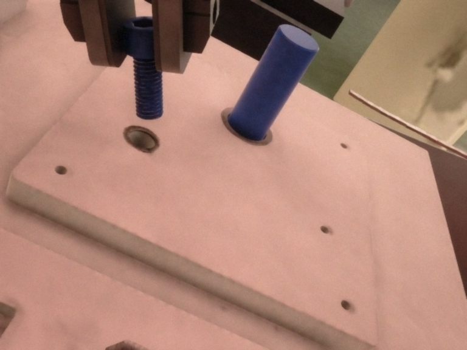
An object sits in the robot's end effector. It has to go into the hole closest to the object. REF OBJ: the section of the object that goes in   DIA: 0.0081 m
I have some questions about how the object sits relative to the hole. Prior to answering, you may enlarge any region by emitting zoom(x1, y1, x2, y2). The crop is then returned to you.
zoom(80, 0, 250, 170)
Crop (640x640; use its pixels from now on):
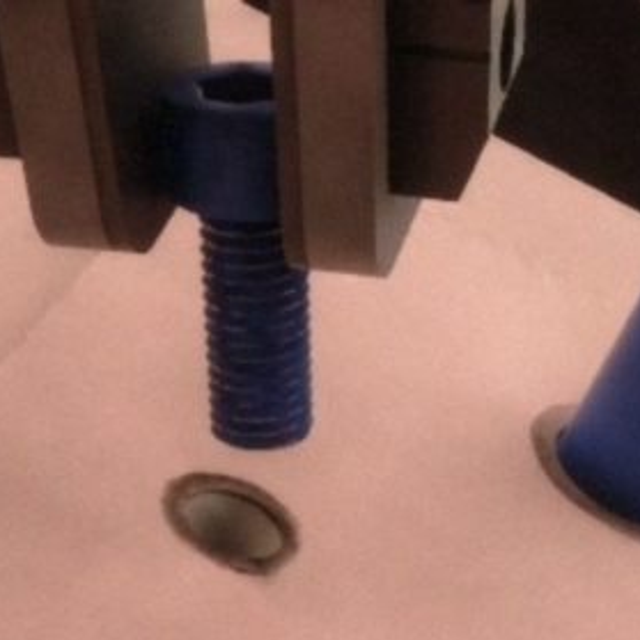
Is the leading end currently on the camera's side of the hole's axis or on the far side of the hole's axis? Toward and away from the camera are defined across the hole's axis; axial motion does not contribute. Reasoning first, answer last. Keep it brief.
Leading end at [262, 430], hole at [234, 522]
Gap along the axis ≈ 11.6 mm
Pushed straight in, it lands at [216, 535]
Its miss has a component of 18.6 px towards the camera
Scale that way ≈ 7.04 px/mm
Offset = 18.6 / 7.04 = 2.6 mm
=> Camera's side
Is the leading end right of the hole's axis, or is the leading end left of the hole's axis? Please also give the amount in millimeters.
Left, 0.9 mm
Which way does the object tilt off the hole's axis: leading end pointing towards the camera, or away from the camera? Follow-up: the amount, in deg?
Towards, 3°
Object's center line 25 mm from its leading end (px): [249, 127]
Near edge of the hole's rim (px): [221, 551]
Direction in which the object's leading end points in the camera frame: [-0.05, 0.82, 0.57]
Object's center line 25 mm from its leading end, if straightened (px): [376, 169]
